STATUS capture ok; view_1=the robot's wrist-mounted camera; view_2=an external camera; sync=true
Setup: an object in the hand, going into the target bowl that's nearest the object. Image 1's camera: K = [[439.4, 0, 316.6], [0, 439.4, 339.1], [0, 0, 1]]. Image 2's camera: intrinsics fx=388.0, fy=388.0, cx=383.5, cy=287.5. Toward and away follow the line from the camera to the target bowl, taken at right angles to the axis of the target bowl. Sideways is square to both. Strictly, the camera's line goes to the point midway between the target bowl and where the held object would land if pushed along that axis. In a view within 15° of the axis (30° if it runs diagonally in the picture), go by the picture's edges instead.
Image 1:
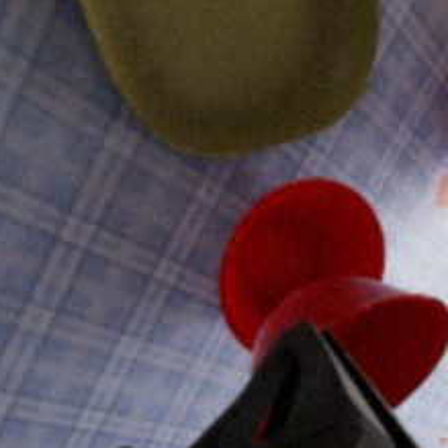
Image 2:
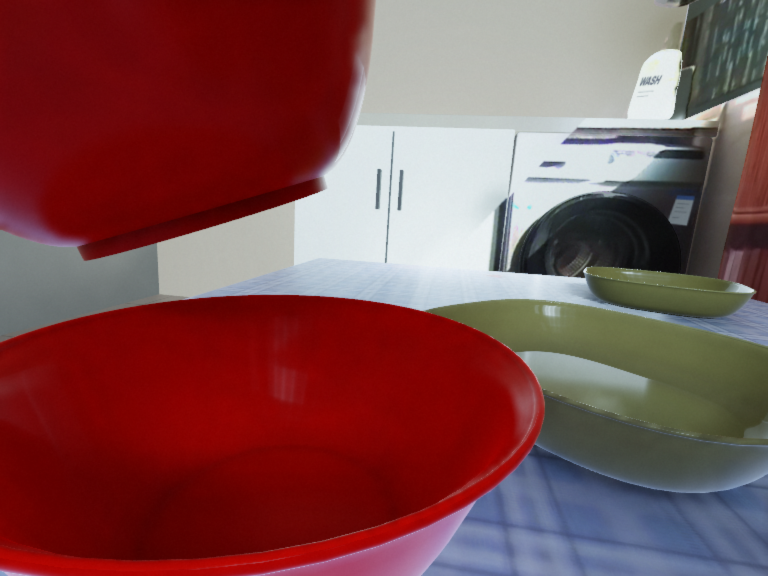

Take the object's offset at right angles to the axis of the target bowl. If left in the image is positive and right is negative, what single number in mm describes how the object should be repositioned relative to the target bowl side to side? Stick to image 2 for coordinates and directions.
-12.9 mm
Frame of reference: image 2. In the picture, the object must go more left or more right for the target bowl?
More right
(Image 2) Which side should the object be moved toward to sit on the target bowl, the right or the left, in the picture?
right
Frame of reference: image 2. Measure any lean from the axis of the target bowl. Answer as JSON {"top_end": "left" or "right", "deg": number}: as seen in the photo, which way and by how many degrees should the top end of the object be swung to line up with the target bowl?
{"top_end": "right", "deg": 20}
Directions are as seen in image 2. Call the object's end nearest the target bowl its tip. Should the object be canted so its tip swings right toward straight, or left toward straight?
Left
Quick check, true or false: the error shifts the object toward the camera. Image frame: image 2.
False
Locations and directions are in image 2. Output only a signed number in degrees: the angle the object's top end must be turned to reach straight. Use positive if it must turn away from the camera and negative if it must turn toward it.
2
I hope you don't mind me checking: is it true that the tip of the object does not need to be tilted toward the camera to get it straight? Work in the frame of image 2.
No
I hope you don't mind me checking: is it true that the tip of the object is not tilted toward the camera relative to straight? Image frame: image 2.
Yes
